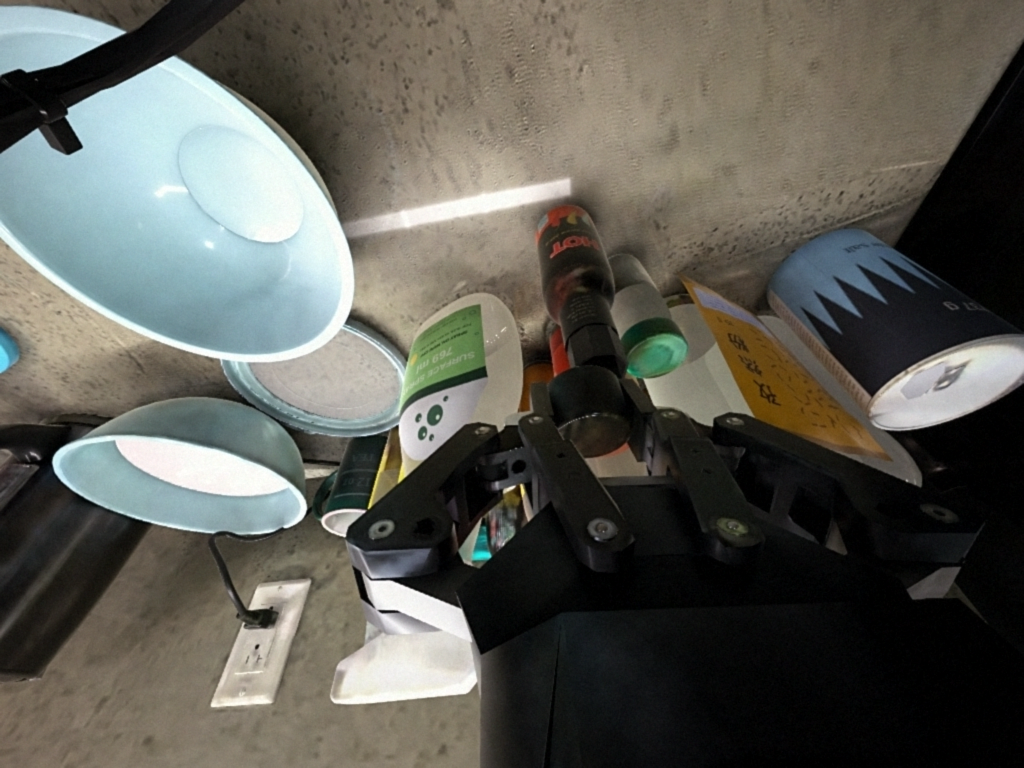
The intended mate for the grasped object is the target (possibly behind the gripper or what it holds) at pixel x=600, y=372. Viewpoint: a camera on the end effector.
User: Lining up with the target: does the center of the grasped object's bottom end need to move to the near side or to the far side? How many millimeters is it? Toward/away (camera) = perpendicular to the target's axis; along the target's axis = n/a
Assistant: far side, 13 mm
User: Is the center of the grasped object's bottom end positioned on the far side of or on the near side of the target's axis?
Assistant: near side
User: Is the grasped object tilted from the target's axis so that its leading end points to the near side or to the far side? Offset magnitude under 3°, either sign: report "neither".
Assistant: neither
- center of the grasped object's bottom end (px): [581, 391]
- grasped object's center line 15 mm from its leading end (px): [587, 417]
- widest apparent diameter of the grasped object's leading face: 76 px
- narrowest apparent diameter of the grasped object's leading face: 48 px
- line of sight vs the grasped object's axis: 50°
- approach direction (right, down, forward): [-0.04, -0.73, 0.68]
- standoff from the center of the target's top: 20 mm
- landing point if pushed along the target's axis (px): [574, 361]
